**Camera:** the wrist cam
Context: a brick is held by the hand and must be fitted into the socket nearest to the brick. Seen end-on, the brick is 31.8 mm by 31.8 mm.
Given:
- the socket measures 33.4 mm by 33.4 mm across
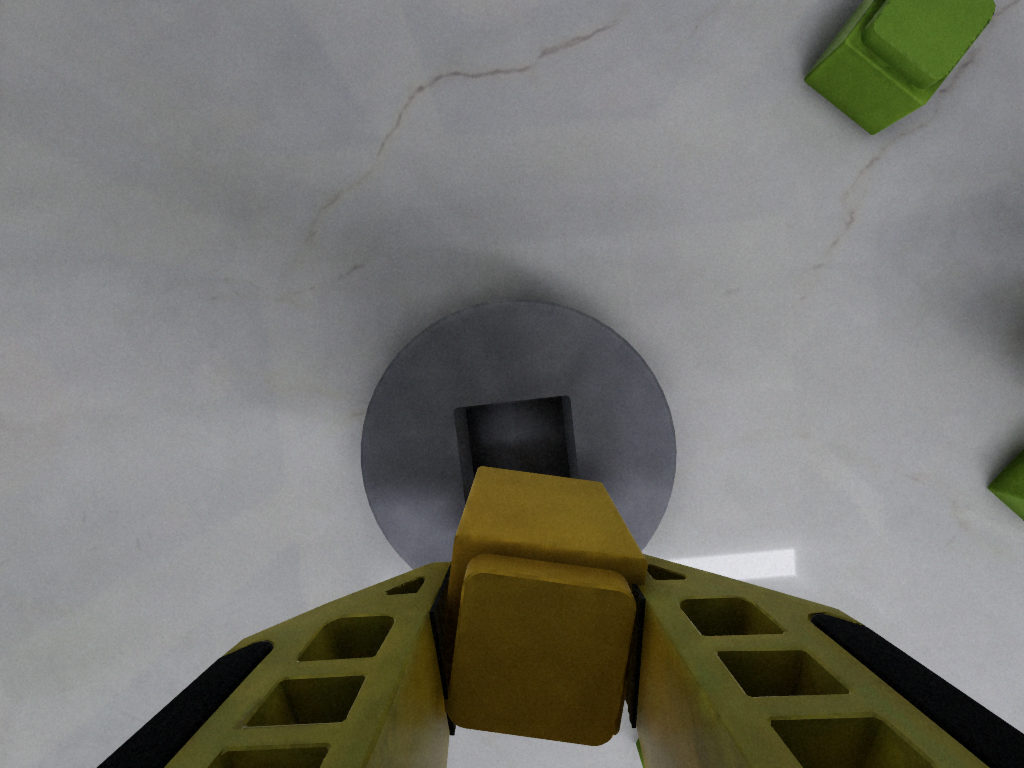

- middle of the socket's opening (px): (518, 459)
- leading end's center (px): (532, 534)
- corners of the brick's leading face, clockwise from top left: (477, 465), (604, 482), (585, 601), (462, 584)
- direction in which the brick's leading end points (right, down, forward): [0.02, -0.10, 0.99]
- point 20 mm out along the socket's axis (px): (518, 480)
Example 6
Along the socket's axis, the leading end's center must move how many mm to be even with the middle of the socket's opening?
Unclear when looking along the axis: roughly 5 to 18 mm. A side view would settle it.
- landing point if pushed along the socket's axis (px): (530, 511)
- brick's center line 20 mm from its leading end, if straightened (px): (535, 575)
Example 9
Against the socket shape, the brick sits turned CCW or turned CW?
CW
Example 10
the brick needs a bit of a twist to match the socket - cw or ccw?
ccw
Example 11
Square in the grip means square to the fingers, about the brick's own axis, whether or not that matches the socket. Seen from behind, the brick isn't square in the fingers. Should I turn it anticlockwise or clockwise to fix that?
anticlockwise
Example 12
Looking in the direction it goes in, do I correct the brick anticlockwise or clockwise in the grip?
anticlockwise
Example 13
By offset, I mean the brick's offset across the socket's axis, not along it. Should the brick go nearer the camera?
Yes
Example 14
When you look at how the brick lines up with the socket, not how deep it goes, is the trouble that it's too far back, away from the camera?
Yes
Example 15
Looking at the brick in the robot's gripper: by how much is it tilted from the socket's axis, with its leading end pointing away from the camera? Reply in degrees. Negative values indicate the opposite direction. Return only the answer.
-1.2
